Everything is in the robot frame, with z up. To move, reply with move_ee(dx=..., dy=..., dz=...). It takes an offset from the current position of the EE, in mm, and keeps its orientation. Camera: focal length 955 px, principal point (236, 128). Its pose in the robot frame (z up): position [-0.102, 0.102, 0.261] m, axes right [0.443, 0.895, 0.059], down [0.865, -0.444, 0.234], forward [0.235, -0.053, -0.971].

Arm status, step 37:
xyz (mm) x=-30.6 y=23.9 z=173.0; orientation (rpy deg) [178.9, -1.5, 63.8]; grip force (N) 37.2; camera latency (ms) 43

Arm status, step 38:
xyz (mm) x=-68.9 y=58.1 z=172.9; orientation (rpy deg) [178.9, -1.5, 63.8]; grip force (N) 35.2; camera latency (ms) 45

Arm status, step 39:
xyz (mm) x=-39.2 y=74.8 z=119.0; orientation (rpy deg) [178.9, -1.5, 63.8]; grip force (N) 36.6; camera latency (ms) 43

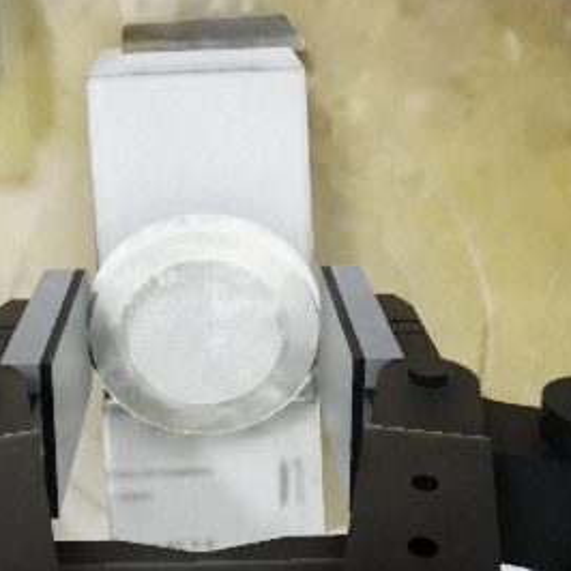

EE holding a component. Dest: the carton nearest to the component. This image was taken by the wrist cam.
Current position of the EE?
x=-39.2 y=74.8 z=119.0
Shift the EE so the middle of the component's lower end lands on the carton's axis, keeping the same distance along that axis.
move_ee(dx=-8.7, dy=4.9, dz=0.0)
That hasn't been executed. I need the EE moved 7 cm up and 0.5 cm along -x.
move_ee(dx=-5.0, dy=0.0, dz=70.0)
